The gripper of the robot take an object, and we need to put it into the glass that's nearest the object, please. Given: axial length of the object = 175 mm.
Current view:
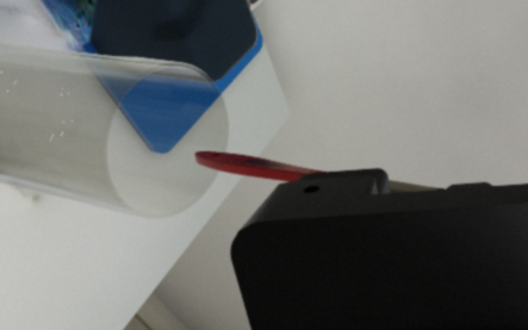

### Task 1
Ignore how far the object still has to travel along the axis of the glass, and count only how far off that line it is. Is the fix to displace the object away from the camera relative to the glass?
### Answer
Yes
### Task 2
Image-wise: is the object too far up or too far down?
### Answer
Too far down
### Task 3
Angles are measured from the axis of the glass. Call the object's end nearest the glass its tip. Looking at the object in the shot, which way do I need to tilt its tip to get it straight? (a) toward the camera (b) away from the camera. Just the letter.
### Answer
a
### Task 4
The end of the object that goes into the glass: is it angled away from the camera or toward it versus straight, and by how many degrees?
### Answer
Away from the camera, 14.4°
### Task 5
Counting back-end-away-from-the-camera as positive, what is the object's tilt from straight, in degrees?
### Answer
-14.4 degrees
